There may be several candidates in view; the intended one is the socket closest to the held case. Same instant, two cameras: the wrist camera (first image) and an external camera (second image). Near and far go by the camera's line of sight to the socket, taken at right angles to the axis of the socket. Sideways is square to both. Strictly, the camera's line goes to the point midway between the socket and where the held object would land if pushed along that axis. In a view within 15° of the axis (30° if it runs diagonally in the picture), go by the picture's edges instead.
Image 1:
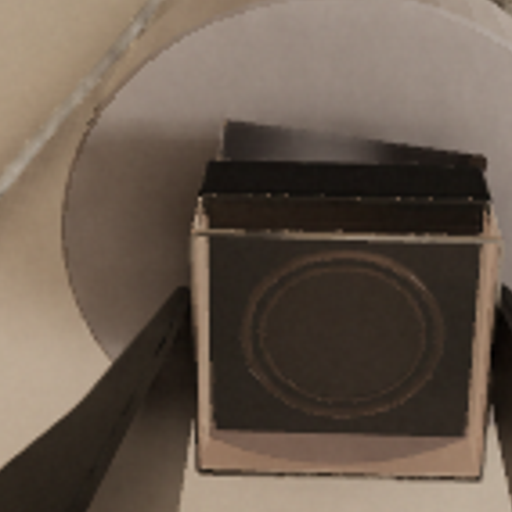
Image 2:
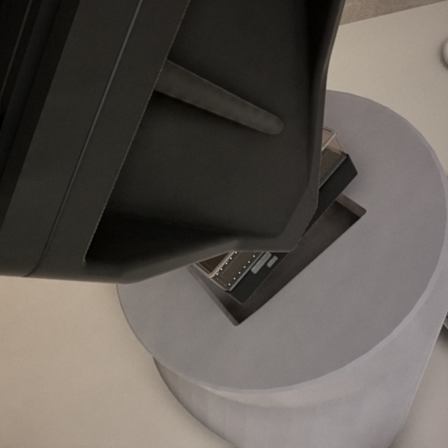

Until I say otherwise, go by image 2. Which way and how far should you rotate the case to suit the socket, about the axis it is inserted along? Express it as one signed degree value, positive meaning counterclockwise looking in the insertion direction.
-8°

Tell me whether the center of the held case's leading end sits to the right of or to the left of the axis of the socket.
Right

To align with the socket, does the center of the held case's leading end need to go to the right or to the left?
Left

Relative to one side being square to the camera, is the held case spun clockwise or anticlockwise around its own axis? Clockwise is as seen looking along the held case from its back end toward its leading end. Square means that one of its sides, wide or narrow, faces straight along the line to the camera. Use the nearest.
Anticlockwise

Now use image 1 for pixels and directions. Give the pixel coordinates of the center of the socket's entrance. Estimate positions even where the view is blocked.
x=337, y=250

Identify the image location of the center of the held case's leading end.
x=340, y=275

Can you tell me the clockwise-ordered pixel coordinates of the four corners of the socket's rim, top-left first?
x=223, y=118, x=490, y=156, x=441, y=370, x=193, y=336

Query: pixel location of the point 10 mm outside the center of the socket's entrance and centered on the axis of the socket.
x=337, y=291

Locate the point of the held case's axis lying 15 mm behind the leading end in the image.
x=342, y=347

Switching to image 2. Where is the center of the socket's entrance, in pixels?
x=247, y=223

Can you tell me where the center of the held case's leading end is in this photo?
x=239, y=203

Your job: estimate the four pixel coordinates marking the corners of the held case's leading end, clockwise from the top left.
x=236, y=119, x=360, y=173, x=243, y=306, x=147, y=225

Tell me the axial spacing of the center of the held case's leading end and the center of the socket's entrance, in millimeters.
9.0 mm

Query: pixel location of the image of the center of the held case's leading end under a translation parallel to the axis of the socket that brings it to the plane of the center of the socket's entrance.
x=253, y=218

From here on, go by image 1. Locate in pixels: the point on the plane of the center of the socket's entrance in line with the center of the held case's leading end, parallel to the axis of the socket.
x=339, y=238
